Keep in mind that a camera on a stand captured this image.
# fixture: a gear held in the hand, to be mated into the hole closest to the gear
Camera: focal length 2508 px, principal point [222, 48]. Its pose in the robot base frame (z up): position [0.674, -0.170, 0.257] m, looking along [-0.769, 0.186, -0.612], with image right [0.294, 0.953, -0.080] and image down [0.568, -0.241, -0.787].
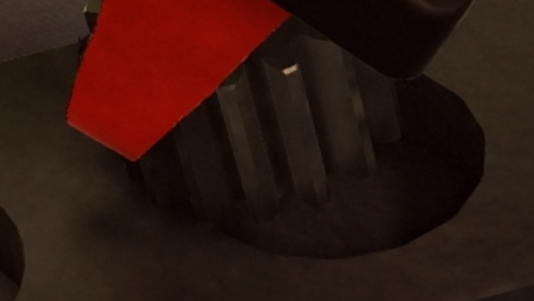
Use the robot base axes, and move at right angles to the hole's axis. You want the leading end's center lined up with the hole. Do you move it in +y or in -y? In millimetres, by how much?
+y, 8 mm
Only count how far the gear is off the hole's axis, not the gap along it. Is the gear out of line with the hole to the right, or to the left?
left
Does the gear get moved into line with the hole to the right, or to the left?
right
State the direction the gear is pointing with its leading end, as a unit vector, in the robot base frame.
[0.04, 0.12, -0.99]
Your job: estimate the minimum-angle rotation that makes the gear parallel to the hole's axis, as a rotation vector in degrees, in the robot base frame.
[-7, 2, 0]
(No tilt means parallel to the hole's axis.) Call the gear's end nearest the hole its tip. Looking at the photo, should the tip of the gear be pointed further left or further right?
It should be pointed further left.
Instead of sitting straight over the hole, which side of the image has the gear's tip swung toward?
Right
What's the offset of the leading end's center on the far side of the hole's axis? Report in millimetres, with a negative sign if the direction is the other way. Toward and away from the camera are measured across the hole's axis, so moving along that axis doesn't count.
2
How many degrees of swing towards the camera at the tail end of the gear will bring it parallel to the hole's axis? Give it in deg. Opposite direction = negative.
0
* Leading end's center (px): [264, 127]
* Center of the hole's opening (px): [331, 153]
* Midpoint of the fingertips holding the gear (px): [208, 59]
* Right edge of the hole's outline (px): [486, 141]
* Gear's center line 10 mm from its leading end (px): [250, 74]
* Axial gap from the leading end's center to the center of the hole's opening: 4 mm
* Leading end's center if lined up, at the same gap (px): [329, 132]
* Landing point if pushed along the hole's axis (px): [266, 148]
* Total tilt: 7°
